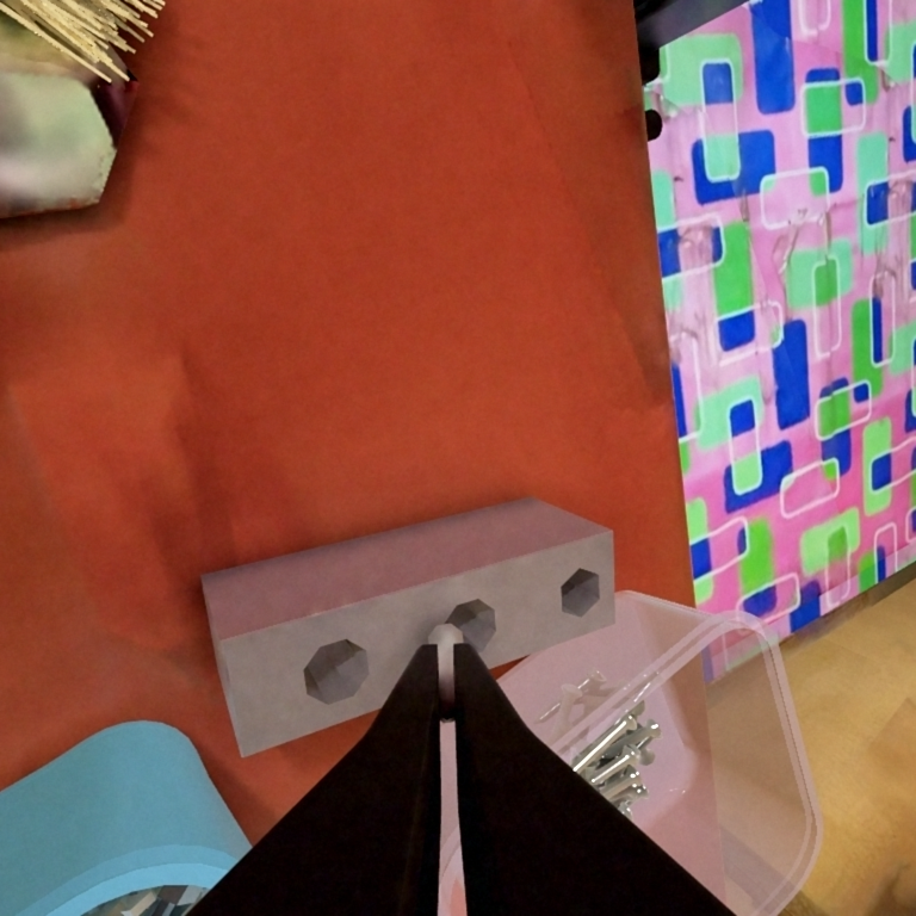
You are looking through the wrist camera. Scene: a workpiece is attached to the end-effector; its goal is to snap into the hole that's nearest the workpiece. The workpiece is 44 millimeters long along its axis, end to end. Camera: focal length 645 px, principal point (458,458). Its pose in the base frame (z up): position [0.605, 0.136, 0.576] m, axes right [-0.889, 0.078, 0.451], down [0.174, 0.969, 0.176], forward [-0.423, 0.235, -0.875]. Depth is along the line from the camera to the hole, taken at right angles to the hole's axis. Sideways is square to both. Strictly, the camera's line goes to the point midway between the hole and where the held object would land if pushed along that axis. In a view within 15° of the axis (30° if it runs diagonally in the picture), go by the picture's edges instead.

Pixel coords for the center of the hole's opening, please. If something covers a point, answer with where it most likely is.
(469,628)
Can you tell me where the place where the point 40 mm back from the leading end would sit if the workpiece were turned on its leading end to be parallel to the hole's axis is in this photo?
(552,743)
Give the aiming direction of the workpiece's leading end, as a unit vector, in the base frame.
[-0.40, 0.25, -0.88]
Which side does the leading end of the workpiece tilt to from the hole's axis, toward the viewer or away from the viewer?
Away
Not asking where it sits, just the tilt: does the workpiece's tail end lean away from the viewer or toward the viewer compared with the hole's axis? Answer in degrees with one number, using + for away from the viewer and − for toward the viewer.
-27
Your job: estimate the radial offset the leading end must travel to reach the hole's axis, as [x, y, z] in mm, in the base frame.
[-7.2, 0.8, 0.0]
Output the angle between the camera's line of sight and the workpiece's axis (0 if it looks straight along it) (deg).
15 degrees
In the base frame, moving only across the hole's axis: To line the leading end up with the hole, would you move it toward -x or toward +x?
-x
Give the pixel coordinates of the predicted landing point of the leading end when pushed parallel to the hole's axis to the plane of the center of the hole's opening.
(440,635)
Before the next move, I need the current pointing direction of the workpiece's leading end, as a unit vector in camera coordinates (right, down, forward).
[-0.02, 0.02, 1.00]
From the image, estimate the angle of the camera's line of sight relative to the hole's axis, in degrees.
38 degrees
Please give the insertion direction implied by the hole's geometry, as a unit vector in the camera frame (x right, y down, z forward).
[-0.45, -0.18, 0.88]
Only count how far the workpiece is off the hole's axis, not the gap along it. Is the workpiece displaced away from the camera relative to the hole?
No
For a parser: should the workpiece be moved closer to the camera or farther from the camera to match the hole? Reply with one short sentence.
It should be moved farther from the camera.
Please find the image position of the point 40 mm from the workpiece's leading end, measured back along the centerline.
(446,708)
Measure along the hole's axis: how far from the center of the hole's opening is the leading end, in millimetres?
2.7 mm
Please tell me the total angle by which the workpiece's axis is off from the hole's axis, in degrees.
28 degrees
